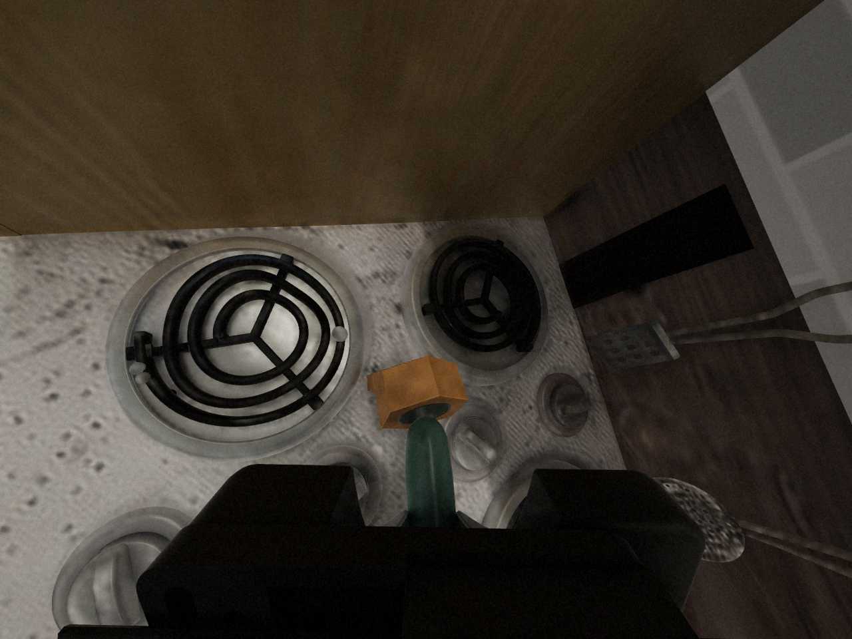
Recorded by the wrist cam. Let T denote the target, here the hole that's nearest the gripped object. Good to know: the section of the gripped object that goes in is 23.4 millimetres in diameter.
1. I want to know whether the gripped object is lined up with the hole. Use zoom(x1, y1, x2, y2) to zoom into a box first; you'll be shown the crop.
zoom(350, 360, 520, 530)
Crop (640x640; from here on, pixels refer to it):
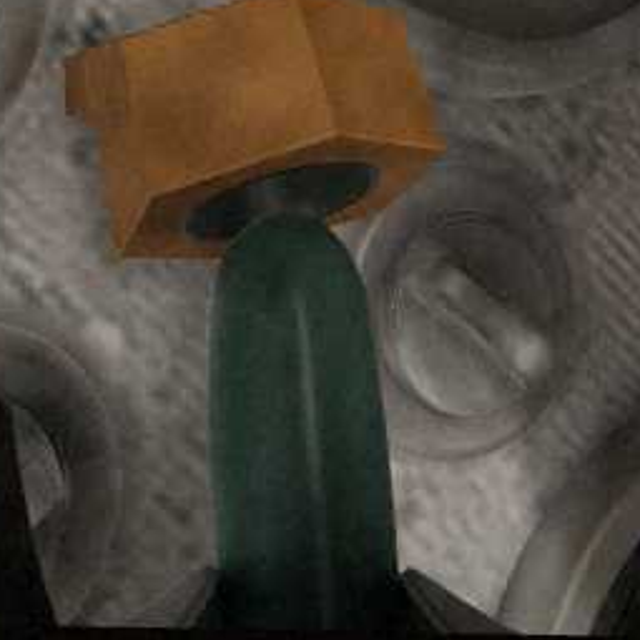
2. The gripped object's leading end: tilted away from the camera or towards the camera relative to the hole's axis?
Towards
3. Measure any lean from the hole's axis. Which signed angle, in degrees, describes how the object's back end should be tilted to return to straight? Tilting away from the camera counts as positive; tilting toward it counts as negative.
-6.0°
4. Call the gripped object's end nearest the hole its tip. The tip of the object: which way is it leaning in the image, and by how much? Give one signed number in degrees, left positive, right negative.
-10.3°
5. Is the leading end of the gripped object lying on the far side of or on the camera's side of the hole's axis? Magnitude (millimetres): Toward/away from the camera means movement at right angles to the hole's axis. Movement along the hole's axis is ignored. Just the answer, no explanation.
0.2 mm to the far side
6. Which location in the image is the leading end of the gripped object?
(281, 211)
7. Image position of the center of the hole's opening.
(280, 204)
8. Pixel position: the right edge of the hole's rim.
(373, 178)
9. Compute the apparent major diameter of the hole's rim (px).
194
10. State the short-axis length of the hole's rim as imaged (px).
54
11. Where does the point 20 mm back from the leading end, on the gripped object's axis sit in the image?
(293, 361)
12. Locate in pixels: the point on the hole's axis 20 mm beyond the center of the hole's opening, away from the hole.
(316, 347)
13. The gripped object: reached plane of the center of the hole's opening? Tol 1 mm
Yes
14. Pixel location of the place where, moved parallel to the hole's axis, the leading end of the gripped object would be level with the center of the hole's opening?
(280, 205)
